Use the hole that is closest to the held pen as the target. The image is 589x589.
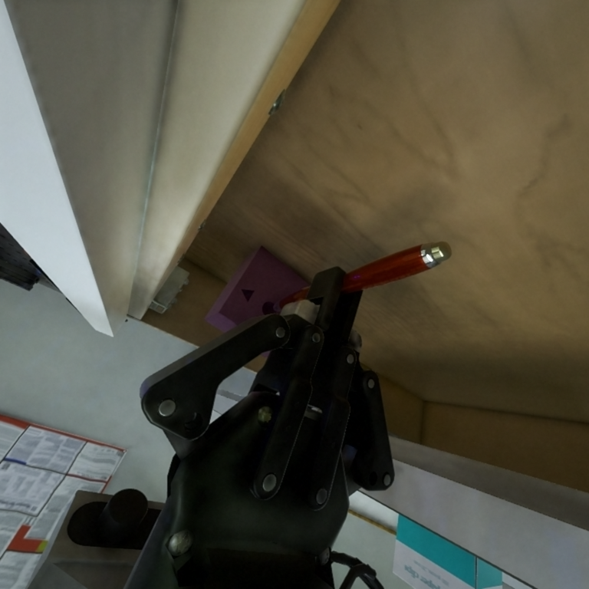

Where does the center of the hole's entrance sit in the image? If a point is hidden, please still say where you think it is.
(269, 309)
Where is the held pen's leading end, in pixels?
(274, 308)
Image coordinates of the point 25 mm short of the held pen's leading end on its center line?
(291, 302)
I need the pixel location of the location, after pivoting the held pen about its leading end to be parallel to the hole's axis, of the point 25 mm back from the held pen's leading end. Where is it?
(291, 302)
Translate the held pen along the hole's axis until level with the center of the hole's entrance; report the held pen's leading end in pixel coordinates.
(273, 308)
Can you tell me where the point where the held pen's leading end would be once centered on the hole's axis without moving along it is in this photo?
(271, 309)
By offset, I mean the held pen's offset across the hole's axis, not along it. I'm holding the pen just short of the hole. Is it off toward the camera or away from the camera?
It's off away from the camera.
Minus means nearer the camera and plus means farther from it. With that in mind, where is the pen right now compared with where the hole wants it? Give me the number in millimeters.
+3.7 mm
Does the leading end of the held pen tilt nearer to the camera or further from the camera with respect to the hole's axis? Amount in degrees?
0 deg
